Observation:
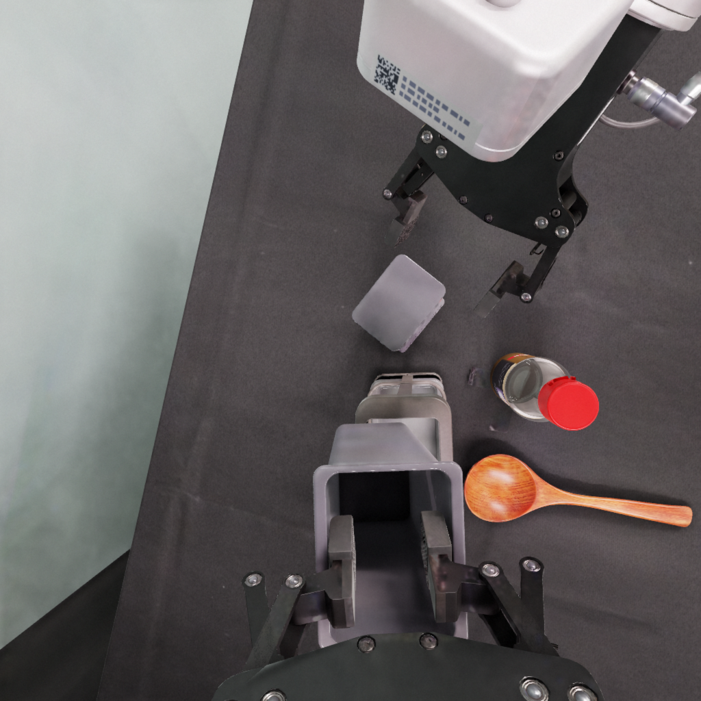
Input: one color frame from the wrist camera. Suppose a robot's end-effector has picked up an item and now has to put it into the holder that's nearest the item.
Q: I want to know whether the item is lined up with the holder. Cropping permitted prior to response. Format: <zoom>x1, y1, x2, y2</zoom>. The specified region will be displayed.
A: <zoom>210, 360, 530, 680</zoom>
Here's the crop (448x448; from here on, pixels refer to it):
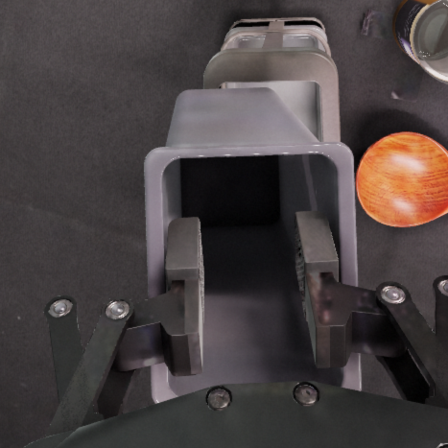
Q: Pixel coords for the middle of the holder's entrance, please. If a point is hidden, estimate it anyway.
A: x=271, y=150
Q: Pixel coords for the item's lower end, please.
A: x=229, y=157
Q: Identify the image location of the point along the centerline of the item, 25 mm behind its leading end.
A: x=232, y=173
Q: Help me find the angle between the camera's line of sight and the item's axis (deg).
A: 14°
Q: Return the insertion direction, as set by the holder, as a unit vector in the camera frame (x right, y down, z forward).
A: [0.14, -0.04, 0.99]
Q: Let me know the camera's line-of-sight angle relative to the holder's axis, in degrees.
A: 16°
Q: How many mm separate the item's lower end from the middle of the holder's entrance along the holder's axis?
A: 20.1 mm
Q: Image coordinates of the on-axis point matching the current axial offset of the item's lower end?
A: x=270, y=164
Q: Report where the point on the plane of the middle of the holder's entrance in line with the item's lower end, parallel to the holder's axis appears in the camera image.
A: x=233, y=144
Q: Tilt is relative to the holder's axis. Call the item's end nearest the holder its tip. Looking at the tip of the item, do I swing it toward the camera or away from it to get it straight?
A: Toward
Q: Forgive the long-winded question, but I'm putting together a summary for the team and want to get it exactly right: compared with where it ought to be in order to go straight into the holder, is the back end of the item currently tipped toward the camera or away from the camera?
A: Toward
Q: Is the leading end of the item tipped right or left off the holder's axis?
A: left
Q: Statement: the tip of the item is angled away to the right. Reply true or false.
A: false
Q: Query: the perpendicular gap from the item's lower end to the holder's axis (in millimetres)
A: 17.2 mm
